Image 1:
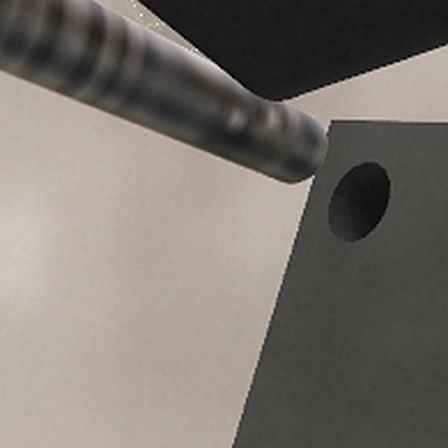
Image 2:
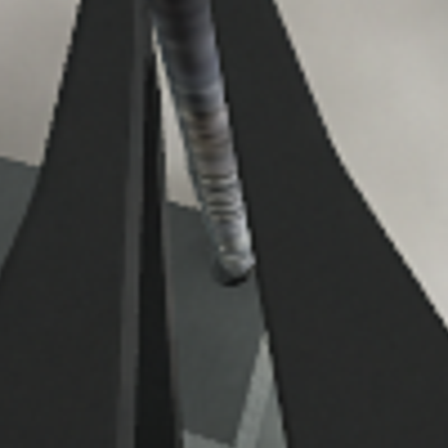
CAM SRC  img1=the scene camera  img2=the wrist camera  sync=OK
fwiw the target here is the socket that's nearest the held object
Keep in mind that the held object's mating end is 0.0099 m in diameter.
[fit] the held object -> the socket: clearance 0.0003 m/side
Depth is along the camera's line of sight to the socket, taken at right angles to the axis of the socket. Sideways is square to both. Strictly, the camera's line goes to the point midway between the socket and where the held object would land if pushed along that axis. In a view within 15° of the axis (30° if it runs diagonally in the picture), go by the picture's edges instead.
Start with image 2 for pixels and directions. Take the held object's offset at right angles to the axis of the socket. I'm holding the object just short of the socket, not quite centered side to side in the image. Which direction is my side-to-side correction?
Leftward.
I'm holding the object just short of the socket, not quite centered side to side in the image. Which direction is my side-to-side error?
Rightward.
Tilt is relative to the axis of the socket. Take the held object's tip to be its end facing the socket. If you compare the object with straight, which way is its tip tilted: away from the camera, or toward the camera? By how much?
Toward the camera, 2 degrees
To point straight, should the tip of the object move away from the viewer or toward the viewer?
away
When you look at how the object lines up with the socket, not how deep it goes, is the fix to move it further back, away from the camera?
Yes
